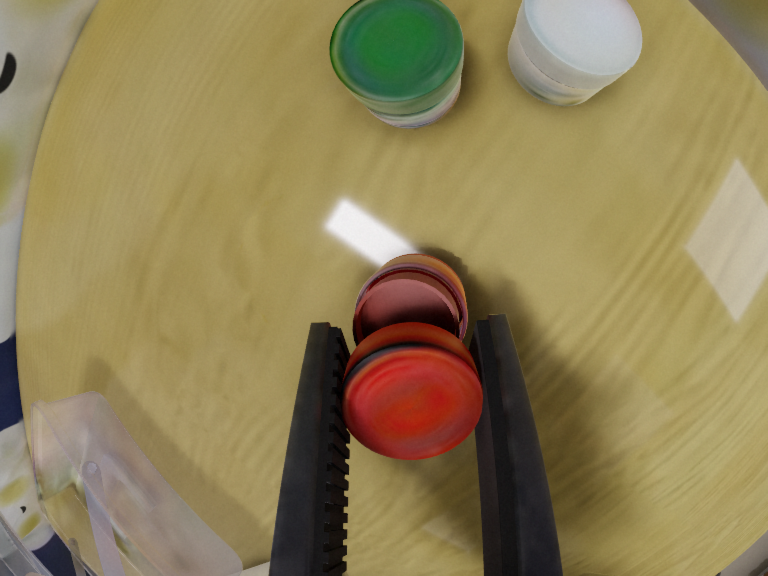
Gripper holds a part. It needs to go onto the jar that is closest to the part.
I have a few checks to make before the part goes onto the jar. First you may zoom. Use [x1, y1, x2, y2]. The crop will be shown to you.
[260, 190, 530, 460]
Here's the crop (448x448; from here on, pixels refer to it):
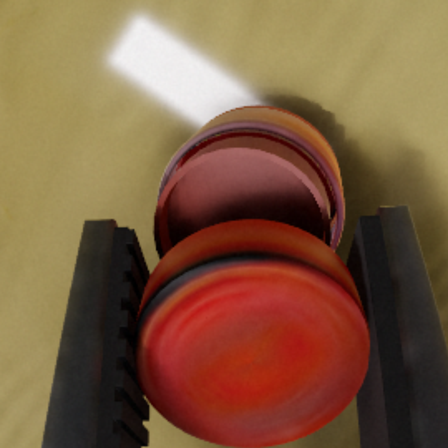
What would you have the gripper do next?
Tilt the part's tail end 8° left, pivoting on its leading end. Move the part 5 mm left and 11 mm to the near side. Then guide it straight on.
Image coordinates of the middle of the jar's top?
(240, 236)
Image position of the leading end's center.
(250, 319)
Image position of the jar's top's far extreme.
(219, 312)
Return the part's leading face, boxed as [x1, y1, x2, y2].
[141, 218, 358, 403]
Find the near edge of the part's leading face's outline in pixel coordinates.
(280, 221)
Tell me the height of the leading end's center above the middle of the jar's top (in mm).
5 mm
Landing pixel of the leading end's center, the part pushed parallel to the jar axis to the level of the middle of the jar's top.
(253, 305)
